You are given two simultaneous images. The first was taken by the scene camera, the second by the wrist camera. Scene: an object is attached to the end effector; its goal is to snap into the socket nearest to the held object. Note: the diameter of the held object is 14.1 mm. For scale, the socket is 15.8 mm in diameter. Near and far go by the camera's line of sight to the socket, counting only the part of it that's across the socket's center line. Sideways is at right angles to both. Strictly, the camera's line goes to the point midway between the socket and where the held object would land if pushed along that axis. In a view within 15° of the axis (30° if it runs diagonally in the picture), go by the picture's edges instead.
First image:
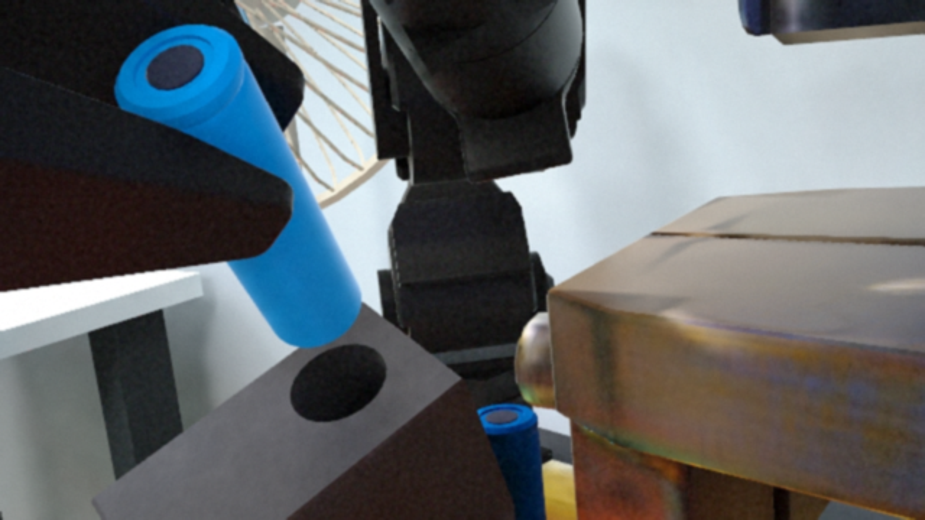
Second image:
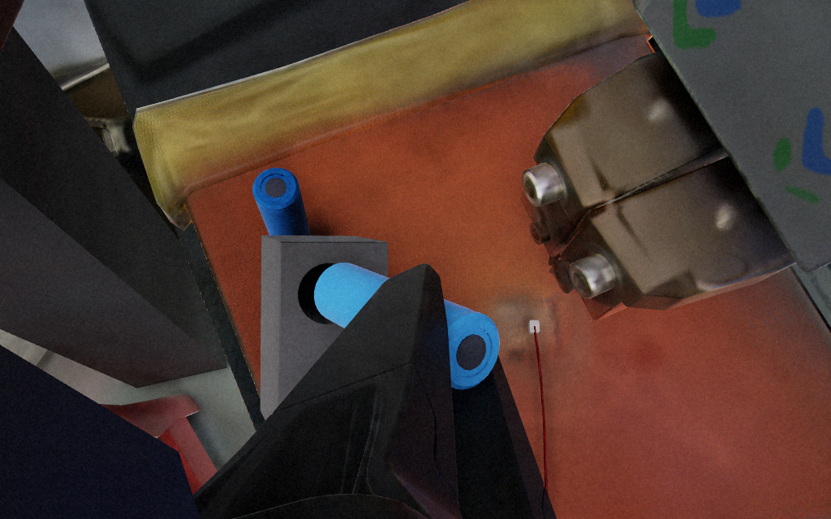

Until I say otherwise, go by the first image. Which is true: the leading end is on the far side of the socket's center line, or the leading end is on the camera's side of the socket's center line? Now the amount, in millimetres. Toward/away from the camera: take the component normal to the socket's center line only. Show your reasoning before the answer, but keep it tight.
The first image: leading end at (317, 308), socket at (338, 381)
The second image: leading end at (339, 291), socket at (328, 293)
Let g be the gap along the axis, d the offset away from the first image's camera, and s the offset to the right in the first image
s ≈ 2.2 mm
In the first image it looks 11.0 mm out along the axis: 0.74 g + 0.68 d - 0.01 s = 11.0
In the second image it looks 1.9 mm out along the axis: 0.27 g - 0.93 d - 0.25 s = 1.9
Solving: g = 13.7 mm, d = 1.3 mm
=> Far side, 1.3 mm
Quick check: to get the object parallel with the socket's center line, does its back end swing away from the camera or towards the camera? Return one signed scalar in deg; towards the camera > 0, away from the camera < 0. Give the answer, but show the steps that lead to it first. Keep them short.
If it were straight, the object would be seen about 52° from end-on
It's seen about 37° from end-on
Its back end leans 52 - 37 = 15° towards the camera, so its leading end points away from the camera
=> -15
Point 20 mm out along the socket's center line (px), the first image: (290, 290)
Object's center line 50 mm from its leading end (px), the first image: (173, 64)
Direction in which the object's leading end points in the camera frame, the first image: [0.19, 0.56, 0.81]
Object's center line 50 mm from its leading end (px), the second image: (472, 352)
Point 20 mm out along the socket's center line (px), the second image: (349, 305)
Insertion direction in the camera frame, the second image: [-0.36, -0.08, 0.93]
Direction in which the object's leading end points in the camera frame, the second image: [-0.56, -0.18, 0.81]
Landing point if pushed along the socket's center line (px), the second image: (326, 284)
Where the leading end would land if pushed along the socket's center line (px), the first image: (348, 370)
